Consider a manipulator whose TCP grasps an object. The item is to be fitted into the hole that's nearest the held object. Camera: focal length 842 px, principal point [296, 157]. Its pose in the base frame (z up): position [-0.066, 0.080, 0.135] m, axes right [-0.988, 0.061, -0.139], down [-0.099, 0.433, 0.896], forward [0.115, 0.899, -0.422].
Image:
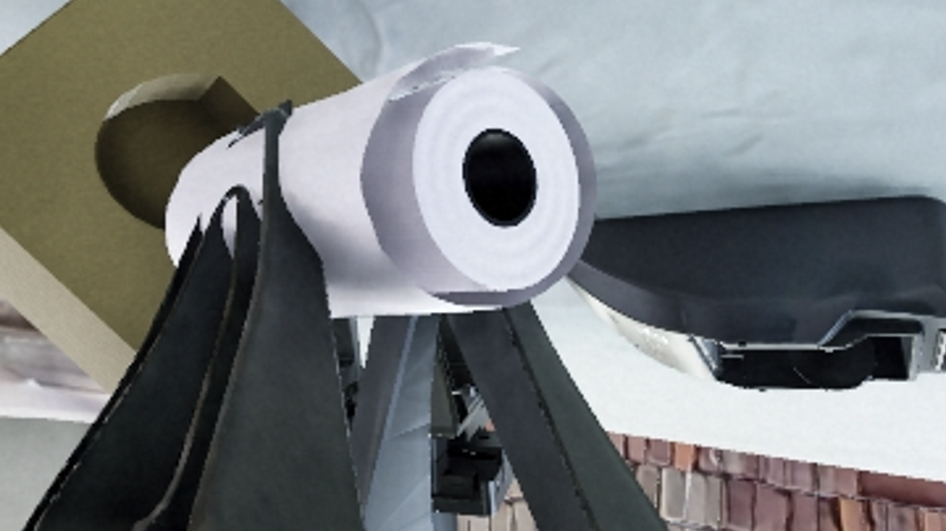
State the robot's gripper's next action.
Swing the object's rear end 4° left and 9° up in the image, pivoting on its leading end. Shift the object 5.5 mm left and 21.6 mm up in the image. Then slide it straight in.

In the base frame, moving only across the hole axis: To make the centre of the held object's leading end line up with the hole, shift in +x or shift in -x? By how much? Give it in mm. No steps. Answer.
+x, 7.6 mm

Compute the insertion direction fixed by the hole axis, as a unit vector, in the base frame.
[0.50, 0.87, 0.00]

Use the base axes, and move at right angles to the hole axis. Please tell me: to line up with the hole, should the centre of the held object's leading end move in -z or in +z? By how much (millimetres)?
-z, 20.5 mm

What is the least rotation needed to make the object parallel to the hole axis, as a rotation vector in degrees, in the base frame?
[7, -4, 6]

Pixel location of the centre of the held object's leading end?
[266, 223]

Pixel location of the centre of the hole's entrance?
[192, 154]

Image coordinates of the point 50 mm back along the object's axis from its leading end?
[453, 183]

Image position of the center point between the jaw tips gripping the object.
[351, 163]

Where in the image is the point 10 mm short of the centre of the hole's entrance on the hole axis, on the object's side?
[209, 137]

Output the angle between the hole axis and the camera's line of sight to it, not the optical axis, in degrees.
28°

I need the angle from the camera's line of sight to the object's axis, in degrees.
29°

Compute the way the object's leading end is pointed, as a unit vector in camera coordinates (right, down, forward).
[-0.50, 0.17, 0.85]

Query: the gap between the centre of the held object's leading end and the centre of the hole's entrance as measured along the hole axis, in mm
26.6 mm

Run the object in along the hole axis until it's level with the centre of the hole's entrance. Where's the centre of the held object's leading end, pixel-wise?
[213, 257]
